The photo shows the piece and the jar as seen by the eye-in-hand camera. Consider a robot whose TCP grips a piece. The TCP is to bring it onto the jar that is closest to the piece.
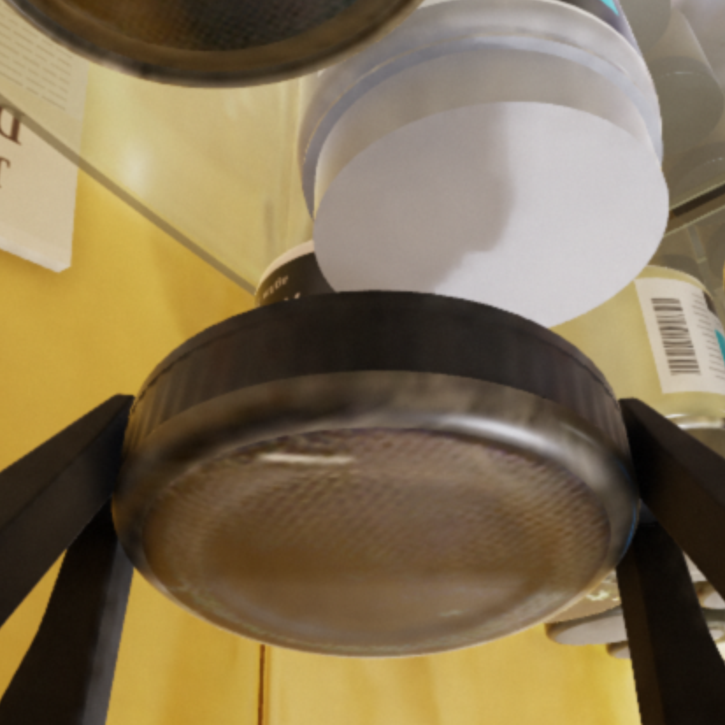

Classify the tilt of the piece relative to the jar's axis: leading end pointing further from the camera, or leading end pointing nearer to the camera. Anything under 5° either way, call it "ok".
further
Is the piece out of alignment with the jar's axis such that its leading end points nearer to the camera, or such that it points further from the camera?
further
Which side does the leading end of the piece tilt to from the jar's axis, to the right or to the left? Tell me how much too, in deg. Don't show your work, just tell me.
left, 1°
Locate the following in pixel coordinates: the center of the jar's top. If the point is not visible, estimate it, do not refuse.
(493, 239)
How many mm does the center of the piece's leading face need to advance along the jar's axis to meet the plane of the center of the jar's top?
42.2 mm
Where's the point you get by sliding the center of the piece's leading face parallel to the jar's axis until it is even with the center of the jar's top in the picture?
(371, 240)
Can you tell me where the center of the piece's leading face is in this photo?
(375, 472)
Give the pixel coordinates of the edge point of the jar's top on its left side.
(313, 254)
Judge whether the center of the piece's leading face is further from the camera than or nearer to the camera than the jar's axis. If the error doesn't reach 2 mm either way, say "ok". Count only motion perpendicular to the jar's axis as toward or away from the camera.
nearer
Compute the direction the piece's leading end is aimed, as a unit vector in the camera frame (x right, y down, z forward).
[-0.01, -0.54, 0.84]
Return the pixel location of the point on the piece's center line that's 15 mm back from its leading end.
(376, 566)
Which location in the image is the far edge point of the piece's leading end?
(397, 585)
